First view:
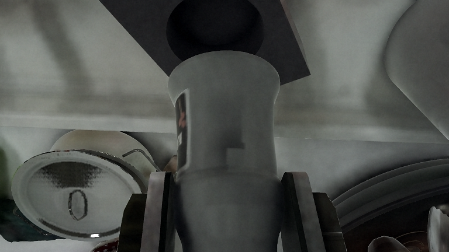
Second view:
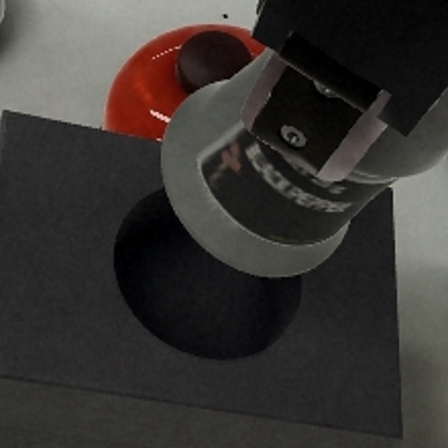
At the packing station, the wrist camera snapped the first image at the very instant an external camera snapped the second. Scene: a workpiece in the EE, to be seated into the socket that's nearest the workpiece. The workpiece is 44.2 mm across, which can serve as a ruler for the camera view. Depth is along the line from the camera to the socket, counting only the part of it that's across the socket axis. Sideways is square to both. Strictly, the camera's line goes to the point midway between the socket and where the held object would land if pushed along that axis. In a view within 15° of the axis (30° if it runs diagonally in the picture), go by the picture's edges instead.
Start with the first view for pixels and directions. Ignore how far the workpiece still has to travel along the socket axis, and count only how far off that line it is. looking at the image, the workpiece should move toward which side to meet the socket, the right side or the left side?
the left side
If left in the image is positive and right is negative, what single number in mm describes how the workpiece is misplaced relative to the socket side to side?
-2.7 mm
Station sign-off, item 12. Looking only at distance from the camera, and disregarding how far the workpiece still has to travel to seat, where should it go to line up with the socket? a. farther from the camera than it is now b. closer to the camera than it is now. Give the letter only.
a
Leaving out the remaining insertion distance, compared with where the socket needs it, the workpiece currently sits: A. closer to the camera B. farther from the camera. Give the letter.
A
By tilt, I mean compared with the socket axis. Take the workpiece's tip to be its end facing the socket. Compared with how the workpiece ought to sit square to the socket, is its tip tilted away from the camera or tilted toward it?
Toward it
